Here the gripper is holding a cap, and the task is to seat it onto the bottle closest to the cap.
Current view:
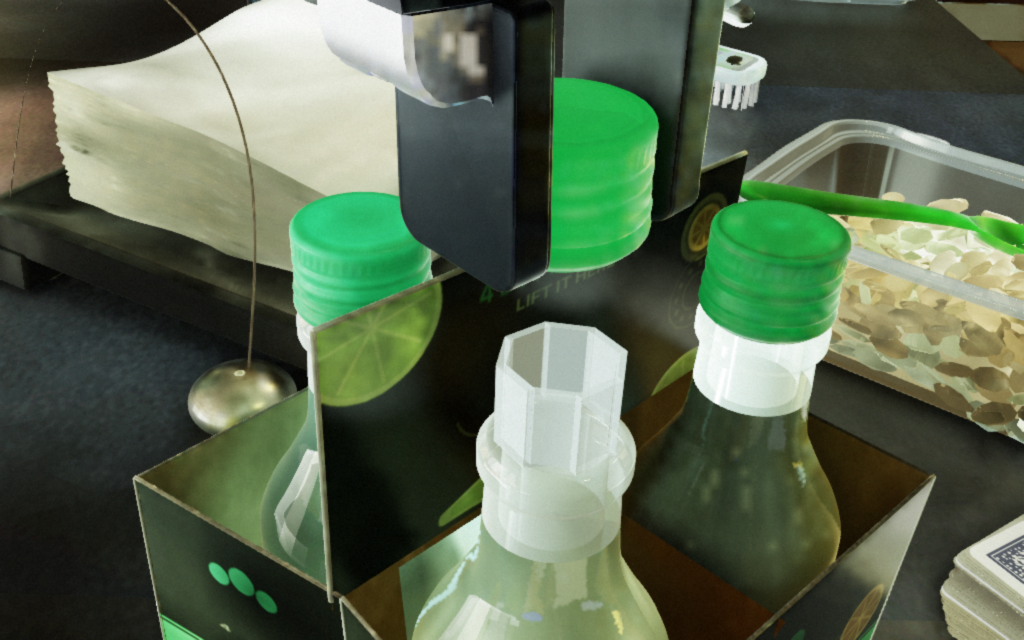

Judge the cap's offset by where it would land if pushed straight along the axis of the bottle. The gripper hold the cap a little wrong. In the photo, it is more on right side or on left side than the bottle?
Left side
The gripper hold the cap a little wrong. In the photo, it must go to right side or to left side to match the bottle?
Right side
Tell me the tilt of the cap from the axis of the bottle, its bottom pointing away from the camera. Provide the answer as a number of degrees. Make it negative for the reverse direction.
+1
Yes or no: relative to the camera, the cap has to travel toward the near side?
Yes
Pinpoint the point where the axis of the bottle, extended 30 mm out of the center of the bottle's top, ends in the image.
(576, 173)
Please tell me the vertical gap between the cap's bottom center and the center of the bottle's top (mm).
21
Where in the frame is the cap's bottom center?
(556, 230)
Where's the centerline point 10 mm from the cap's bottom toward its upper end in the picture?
(560, 164)
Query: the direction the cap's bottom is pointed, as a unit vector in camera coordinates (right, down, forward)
[-0.02, 0.83, 0.56]
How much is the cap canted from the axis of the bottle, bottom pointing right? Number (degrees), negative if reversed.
+1
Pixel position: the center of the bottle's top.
(562, 358)
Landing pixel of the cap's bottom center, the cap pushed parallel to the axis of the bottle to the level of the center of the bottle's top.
(549, 354)
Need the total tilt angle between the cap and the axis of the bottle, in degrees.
1
